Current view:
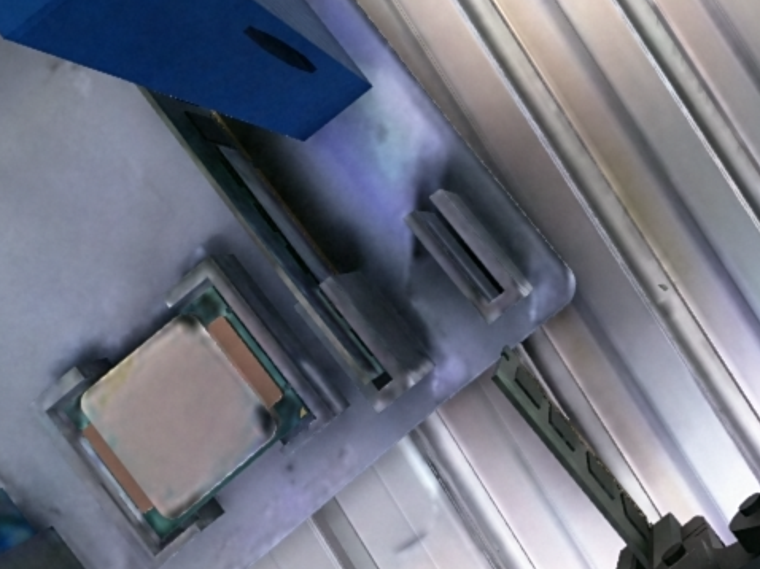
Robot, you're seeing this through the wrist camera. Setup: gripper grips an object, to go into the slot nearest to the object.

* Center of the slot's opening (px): (284, 52)
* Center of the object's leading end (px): (499, 359)
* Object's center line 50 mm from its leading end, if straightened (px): (627, 523)
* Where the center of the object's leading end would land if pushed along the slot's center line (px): (294, 96)
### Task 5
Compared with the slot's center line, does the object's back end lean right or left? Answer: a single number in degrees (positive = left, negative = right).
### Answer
-1.2
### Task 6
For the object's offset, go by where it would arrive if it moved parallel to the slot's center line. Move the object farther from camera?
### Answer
No
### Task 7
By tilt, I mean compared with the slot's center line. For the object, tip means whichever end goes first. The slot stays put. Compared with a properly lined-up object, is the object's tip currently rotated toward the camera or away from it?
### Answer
The tip is rotated 3.1° toward the camera.
